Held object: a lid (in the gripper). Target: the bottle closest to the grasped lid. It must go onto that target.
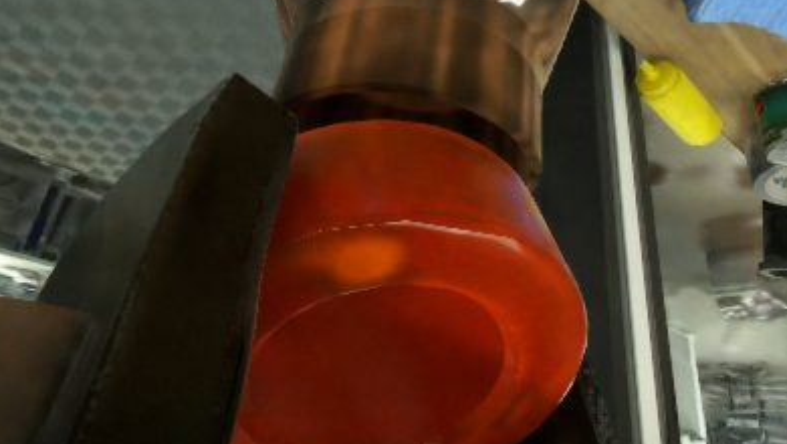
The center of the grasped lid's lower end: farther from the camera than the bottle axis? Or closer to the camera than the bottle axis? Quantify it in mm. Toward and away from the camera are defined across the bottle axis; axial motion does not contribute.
Farther, 2.0 mm
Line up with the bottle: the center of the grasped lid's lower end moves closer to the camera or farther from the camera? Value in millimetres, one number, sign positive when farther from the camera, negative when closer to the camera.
-2.0
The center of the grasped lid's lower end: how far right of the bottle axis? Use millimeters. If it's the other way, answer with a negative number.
-1.5
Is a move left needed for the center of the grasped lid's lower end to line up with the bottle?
No
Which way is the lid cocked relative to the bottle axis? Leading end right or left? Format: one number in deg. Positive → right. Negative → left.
-13
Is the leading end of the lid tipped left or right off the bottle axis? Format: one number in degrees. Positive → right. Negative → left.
-13
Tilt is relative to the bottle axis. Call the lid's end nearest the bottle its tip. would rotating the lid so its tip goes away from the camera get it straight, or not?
no
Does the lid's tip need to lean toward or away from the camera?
It needs to lean toward the camera.
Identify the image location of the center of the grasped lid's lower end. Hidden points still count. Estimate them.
(368, 277)
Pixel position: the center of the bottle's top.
(397, 168)
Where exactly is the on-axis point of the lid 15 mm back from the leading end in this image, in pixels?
(383, 387)
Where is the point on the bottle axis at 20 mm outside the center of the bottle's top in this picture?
(374, 321)
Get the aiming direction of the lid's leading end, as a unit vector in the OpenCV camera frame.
[-0.17, -0.51, 0.84]
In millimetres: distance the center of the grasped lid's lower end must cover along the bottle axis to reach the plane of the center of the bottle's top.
14.6 mm
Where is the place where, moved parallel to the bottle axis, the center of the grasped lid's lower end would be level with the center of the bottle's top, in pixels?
(385, 173)
